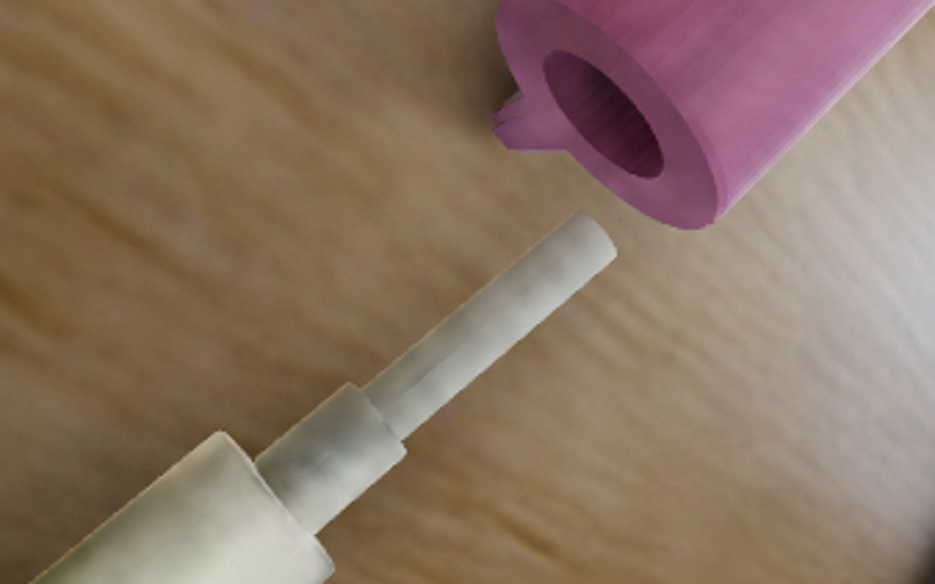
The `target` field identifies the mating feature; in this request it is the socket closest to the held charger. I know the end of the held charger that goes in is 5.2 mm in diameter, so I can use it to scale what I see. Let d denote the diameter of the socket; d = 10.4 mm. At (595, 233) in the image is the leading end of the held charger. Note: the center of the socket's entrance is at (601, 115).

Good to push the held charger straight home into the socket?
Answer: Not yet. Tilt the held charger's back end 4° toward the bottom of the picture, pivoting on its leading end. Shift the held charger 5.0 mm toward the top of the picture. Then push it straight in.
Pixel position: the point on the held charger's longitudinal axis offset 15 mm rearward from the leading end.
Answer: (400, 397)
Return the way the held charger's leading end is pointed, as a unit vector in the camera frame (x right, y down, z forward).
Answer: [0.75, -0.60, 0.29]
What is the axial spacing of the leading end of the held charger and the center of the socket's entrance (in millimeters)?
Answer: 5.8
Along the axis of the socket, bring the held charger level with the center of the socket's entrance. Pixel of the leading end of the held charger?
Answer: (660, 171)
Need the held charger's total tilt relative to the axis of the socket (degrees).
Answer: 4
